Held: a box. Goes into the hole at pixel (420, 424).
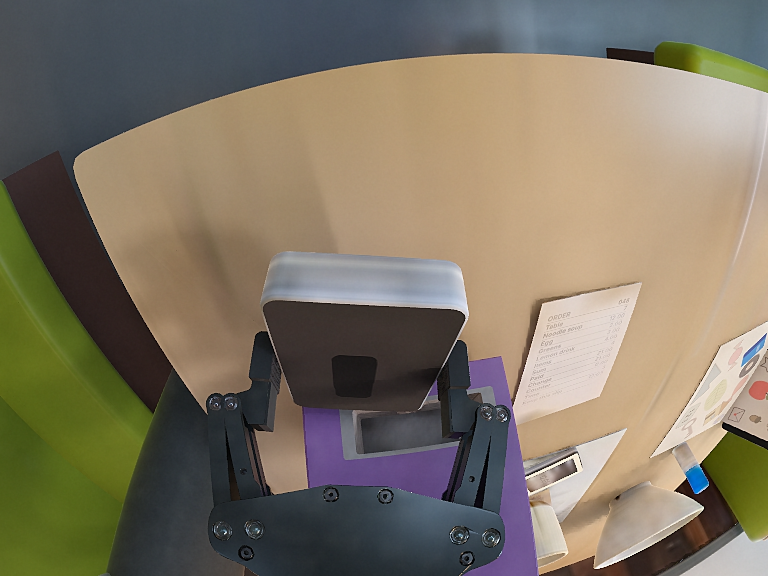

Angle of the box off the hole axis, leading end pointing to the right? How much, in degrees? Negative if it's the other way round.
-8.2

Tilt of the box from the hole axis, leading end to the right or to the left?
left

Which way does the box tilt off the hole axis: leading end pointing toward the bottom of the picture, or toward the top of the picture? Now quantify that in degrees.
9.9 degrees down

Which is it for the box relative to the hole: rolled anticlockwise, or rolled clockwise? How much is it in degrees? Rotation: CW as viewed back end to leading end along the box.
6.7 degrees clockwise

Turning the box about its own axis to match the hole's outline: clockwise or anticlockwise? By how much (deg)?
6.7 degrees anticlockwise

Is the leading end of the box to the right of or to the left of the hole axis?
left

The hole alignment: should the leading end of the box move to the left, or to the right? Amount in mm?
29.9 mm right

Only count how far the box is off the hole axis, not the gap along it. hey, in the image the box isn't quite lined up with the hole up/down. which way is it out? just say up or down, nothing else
up
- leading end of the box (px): (357, 393)
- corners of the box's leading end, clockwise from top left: (303, 374), (412, 379), (414, 412), (299, 407)
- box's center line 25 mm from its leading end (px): (359, 372)
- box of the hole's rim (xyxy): [352, 391, 489, 454]
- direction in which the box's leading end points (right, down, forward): [-0.09, 0.61, 0.79]
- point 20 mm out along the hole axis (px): (422, 419)

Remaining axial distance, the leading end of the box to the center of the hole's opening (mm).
Unclear from nearly end-on: roughly 2 to 21 mm. A side view would help.
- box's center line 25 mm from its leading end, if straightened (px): (350, 382)
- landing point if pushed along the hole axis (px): (358, 396)
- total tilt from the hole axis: 12.9 degrees
